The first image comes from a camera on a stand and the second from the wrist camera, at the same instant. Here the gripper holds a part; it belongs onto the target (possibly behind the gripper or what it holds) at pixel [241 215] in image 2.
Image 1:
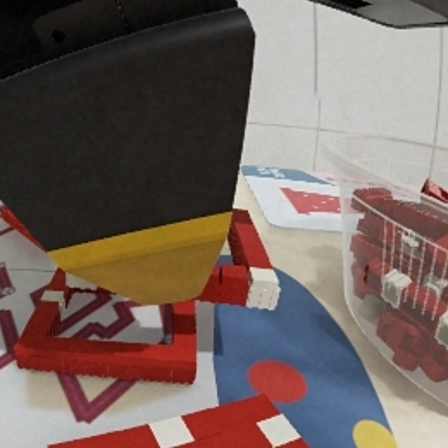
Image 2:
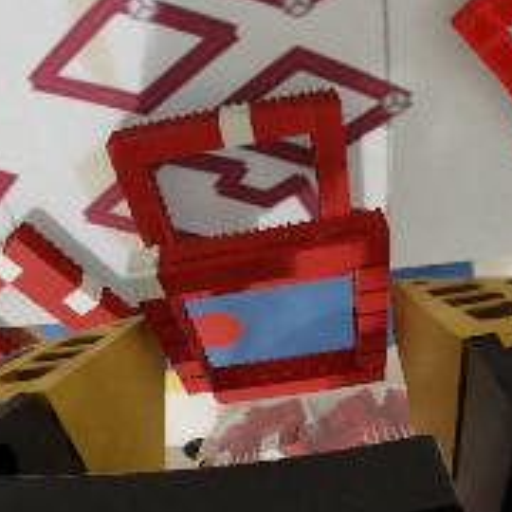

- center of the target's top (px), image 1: [115, 304]
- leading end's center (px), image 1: [172, 252]
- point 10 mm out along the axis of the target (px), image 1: [114, 278]
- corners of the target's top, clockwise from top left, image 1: [58, 265], [193, 270], [197, 362], [12, 348]
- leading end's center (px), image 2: [272, 313]
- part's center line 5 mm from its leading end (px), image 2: [273, 329]
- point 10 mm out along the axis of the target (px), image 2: [241, 240]
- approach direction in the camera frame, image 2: [-0.05, -0.66, 0.75]
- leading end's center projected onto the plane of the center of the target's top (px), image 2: [269, 265]
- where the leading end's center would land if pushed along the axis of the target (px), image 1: [170, 301]

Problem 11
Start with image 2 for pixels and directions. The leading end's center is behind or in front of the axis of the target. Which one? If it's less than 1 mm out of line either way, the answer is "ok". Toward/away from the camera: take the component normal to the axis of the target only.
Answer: behind

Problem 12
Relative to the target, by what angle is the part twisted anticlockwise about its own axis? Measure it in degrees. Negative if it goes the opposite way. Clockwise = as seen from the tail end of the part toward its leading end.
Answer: -1

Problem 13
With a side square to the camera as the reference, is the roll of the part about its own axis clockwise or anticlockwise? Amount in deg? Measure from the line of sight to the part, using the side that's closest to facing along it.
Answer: anticlockwise, 6°

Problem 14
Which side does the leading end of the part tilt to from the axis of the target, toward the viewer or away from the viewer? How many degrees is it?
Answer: toward, 3°

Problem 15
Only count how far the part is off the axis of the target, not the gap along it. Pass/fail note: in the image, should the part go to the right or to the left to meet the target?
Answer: To the left

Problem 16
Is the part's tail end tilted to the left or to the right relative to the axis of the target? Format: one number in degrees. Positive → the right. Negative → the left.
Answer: 0

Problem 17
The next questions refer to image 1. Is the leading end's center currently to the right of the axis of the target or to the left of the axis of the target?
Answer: right

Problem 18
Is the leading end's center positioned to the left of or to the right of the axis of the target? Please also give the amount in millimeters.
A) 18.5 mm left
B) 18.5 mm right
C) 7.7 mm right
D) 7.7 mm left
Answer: B

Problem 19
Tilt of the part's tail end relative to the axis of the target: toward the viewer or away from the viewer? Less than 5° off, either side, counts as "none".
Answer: none
